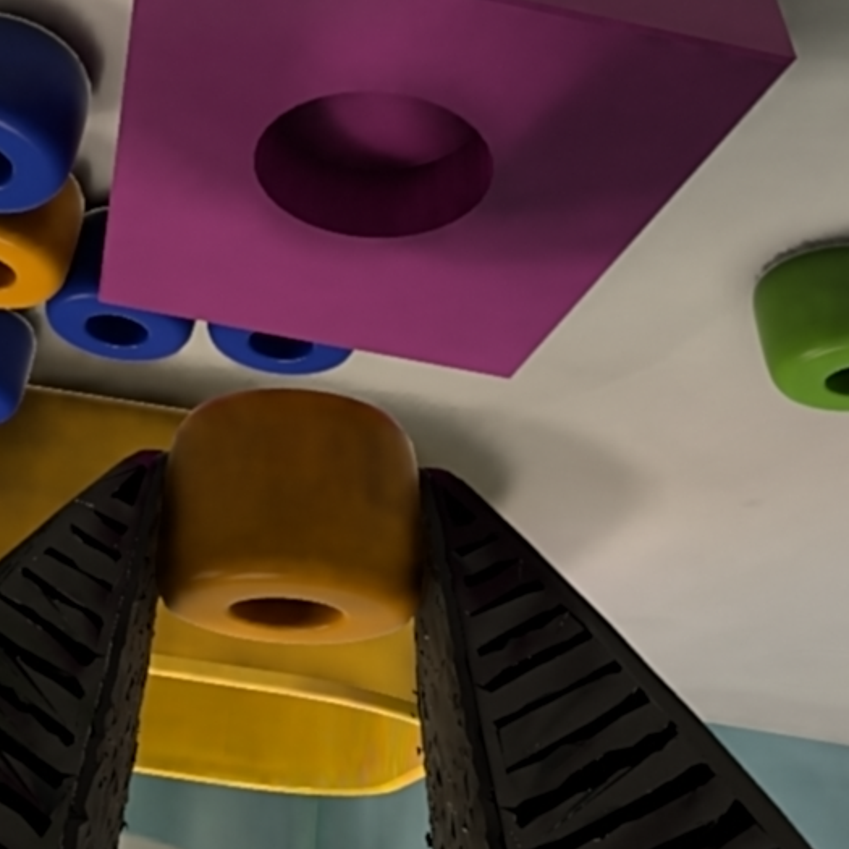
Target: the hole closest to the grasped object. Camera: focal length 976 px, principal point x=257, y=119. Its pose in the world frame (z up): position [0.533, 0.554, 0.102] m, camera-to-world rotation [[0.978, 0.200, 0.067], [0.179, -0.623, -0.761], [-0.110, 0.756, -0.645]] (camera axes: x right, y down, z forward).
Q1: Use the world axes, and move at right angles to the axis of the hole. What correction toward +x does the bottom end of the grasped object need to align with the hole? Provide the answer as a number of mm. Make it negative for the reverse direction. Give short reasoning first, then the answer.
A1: Move to the right ≈ 7.1 mm, along [0.98, 0.20, 0.00]
Move away from the viewer ≈ -13.6 mm, along [0.20, -0.98, 0.00]
x: 7.1 × 0.98 + -13.6 × 0.2 = 4.2 mm
So: 4.2

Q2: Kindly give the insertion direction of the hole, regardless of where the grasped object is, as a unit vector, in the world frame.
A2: [0.00, 0.00, -1.00]

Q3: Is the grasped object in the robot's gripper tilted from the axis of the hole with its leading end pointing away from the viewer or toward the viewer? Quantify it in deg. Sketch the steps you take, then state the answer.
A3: If it were straight, the grasped object would be seen about 67° from end-on
It's seen about 67° from end-on
Its tail end leans 67 - 67 = 0°
So: 0°

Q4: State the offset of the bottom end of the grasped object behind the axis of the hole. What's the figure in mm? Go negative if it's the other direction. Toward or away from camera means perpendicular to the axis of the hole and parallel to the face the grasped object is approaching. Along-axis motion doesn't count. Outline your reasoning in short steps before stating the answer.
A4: Leading end at x=293, y=433, hole at x=371, y=171
Gap along the axis ≈ 28.2 mm
Pushed straight in, it lands at x=311, y=229
Its miss has a component of 62.7 px away from the viewer
Scale that way ≈ 4.61 px/mm
Offset = 62.7 / 4.61 = 13.6 mm
So: 13.6

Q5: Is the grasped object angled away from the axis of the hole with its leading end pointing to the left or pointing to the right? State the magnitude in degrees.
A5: 3° left

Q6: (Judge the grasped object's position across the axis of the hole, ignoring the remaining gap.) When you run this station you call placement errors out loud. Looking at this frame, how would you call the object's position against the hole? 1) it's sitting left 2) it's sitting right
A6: 1

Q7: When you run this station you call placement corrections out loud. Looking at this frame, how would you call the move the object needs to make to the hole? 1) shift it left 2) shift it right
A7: 2

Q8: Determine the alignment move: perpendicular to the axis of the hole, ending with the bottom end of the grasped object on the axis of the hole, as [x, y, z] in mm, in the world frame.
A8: [4.1, 14.7, 0.0]
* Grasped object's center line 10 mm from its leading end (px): x=289, y=523
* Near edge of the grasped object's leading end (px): x=293, y=381
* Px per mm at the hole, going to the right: 8.3
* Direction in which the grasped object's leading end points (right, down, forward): [0.06, -0.75, 0.65]
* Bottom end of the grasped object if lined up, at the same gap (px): x=362, y=386
